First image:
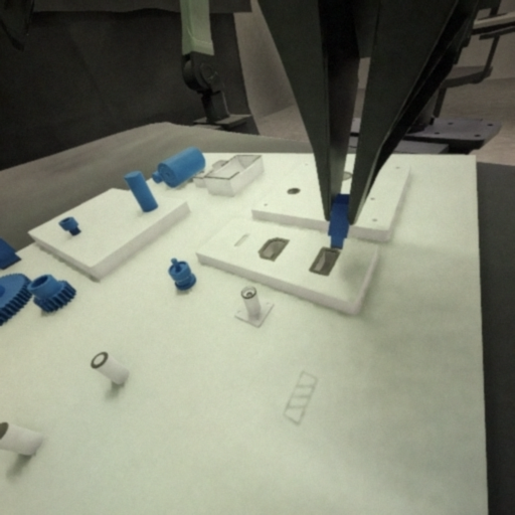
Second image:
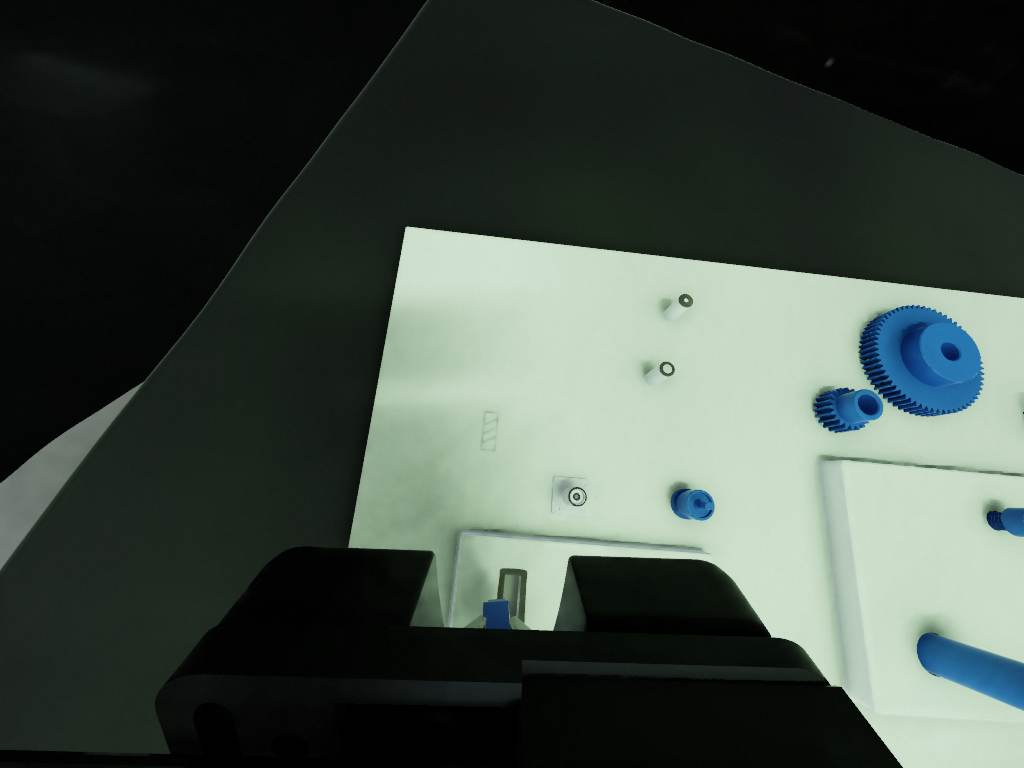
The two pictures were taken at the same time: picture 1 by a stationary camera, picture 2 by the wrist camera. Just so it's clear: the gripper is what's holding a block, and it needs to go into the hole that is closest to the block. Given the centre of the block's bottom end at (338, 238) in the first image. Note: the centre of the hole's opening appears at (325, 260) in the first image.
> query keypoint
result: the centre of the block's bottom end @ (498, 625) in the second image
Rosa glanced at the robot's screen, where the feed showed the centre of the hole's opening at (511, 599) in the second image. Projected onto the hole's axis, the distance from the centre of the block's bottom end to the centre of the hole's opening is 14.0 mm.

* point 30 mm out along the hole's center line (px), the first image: (325, 219)
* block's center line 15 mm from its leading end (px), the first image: (341, 216)
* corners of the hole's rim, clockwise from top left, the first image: (325, 249), (336, 252), (325, 272), (313, 269)
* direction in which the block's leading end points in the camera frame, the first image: [0.15, 0.71, 0.69]
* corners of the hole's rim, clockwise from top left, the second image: (504, 574), (521, 575), (518, 625), (500, 623)
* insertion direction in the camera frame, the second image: [-0.07, 0.26, 0.96]
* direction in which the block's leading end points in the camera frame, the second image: [-0.02, 0.29, 0.96]
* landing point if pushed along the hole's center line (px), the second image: (496, 614)
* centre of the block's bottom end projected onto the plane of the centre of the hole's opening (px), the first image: (337, 256)
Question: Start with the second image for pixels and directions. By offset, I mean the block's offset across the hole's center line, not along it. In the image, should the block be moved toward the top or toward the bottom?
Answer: Top
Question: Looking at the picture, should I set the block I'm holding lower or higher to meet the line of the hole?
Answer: higher
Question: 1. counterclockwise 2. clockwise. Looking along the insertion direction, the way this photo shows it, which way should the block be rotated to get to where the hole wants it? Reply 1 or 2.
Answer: 2
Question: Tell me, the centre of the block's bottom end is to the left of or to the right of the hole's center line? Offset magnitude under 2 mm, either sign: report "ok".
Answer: left
